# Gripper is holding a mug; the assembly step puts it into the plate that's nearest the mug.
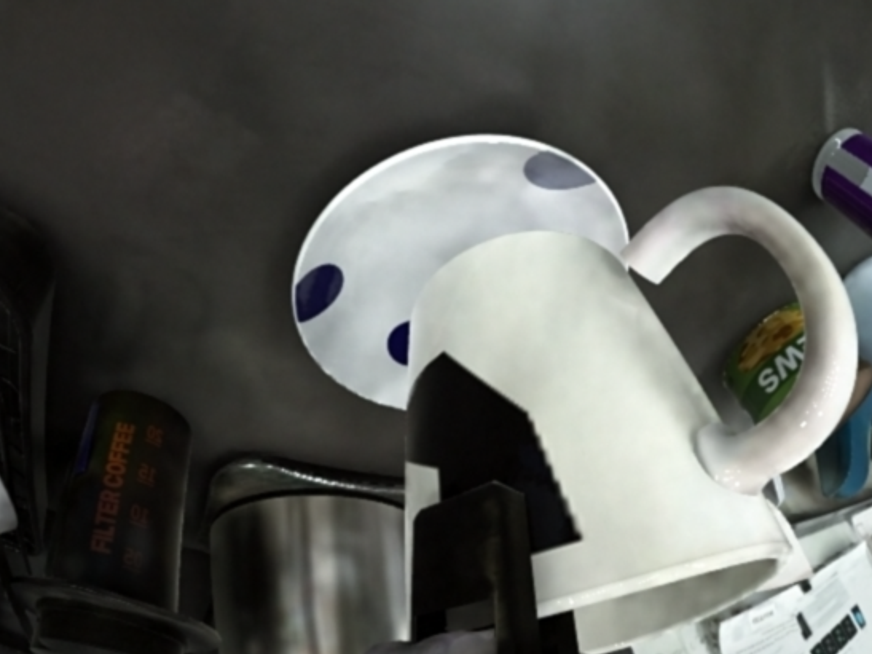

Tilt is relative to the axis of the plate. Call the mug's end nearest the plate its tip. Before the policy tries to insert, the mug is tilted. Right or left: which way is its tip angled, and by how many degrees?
Right, 6 degrees

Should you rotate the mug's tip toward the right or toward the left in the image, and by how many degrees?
Toward the left, 6°

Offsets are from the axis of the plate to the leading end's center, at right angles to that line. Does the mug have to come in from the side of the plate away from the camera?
No

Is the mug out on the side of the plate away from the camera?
No

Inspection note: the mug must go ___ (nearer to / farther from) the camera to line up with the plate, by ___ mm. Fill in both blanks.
Farther from, 9.2 mm

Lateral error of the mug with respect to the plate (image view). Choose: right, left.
Right
